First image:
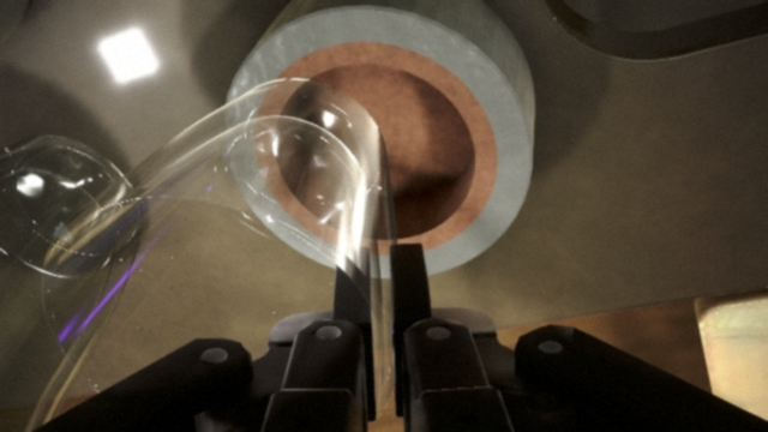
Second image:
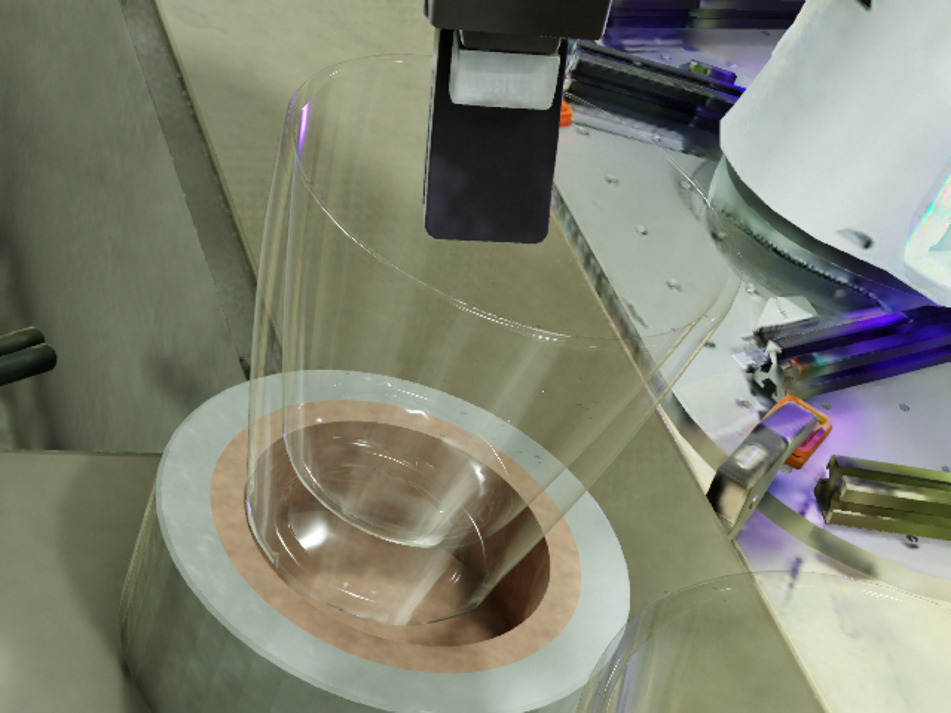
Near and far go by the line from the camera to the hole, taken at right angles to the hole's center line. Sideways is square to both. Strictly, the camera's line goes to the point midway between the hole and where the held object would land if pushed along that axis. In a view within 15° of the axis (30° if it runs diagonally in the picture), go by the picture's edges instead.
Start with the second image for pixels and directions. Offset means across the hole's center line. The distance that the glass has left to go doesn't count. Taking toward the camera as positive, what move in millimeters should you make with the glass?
-18.1 mm
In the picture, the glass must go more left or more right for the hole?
More right
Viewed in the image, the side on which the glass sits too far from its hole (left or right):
Left
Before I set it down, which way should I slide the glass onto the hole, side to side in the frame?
Right
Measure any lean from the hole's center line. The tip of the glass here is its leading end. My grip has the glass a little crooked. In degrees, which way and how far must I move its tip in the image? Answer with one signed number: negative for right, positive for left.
-2°
